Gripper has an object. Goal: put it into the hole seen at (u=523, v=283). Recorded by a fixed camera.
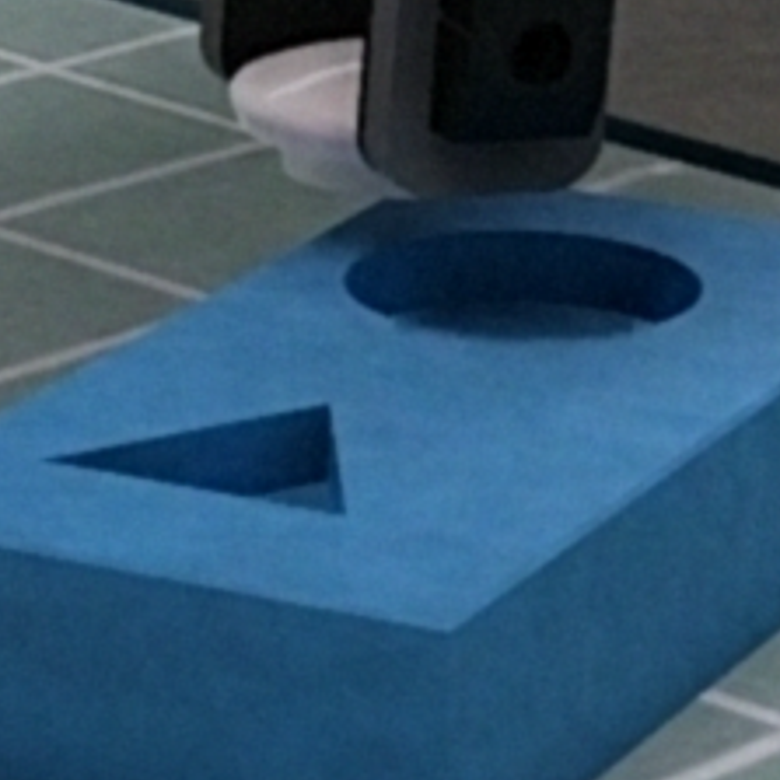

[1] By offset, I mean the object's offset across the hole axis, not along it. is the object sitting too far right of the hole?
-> no
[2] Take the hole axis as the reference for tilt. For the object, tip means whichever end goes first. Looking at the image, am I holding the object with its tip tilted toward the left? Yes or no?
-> Yes
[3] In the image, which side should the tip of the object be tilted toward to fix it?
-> Right
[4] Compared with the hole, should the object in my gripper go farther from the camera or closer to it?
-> It should go closer to the camera.
